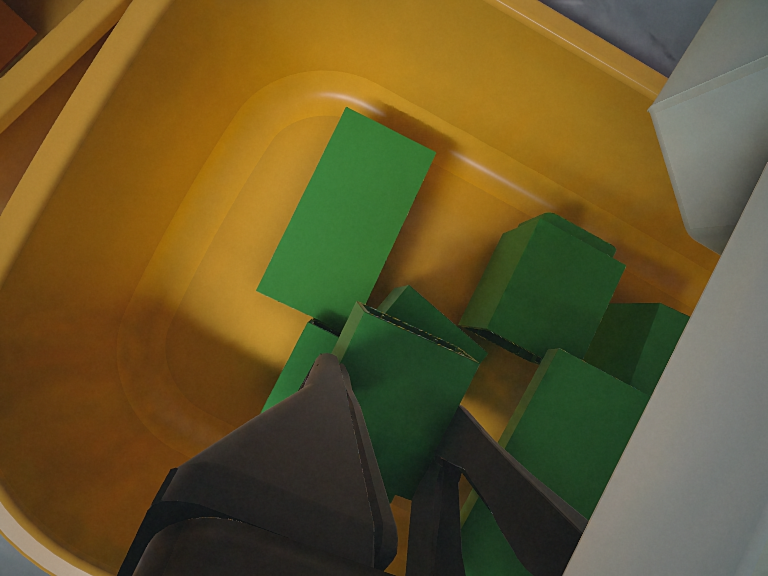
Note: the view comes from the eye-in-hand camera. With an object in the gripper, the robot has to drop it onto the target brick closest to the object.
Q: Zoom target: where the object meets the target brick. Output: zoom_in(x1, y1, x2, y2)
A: zoom_in(190, 146, 620, 576)
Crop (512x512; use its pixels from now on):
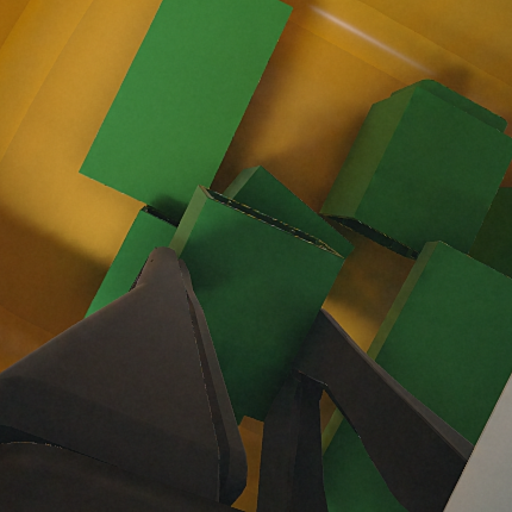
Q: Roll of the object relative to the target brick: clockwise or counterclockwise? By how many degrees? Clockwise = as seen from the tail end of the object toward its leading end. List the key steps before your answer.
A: Across its leading end, its midline runs from [188, 362] to [260, 212]
Matched to the target brick, that would run from [185, 361] to [263, 213]
So it's rolled about 2° counterclockwise
=> Counterclockwise, 2 degrees
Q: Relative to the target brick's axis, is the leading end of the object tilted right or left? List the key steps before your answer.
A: Leading end at [224, 287]
10 mm back along its center line: [232, 303]
If it were straight, that would be at [229, 295]
The difference has a component of 3.1 px right
At about 4.71 px/mm, that's 3.1 / 4.71 = 0.7 mm
Its tail end leans asin(0.7 / 10) = 4° that way, so its leading end points left
=> Left
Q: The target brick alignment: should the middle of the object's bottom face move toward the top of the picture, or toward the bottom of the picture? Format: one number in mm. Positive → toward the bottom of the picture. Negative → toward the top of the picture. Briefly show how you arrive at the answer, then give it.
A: Leading end at [224, 287], target brick at [162, 309]
Gap along the axis ≈ 9.2 mm
Pushed straight on, it lands at [220, 281]
Its miss has a component of 27.0 px toward the top of the picture
Scale that way ≈ 4.15 px/mm
Offset = 27.0 / 4.15 = 6.5 mm
=> +6.5
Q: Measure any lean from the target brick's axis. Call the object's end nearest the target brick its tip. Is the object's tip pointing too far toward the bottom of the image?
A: No
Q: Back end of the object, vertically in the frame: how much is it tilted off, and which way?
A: 10°, down
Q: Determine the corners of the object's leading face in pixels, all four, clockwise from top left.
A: [198, 183], [320, 239], [248, 384], [124, 338]
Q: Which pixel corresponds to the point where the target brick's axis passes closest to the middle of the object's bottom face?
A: [162, 318]
